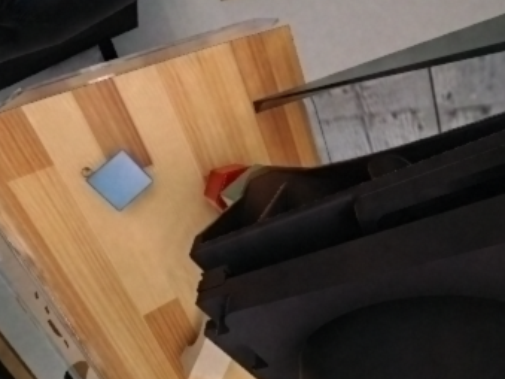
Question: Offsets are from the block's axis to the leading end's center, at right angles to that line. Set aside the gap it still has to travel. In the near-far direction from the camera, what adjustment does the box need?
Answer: Move it farther from the camera.

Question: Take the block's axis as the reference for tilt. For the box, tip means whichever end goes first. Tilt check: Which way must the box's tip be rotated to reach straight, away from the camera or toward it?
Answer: The tip must be rotated 10° away from the camera.

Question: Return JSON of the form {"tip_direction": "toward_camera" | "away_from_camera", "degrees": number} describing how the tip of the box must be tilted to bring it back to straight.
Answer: {"tip_direction": "away_from_camera", "degrees": 10}
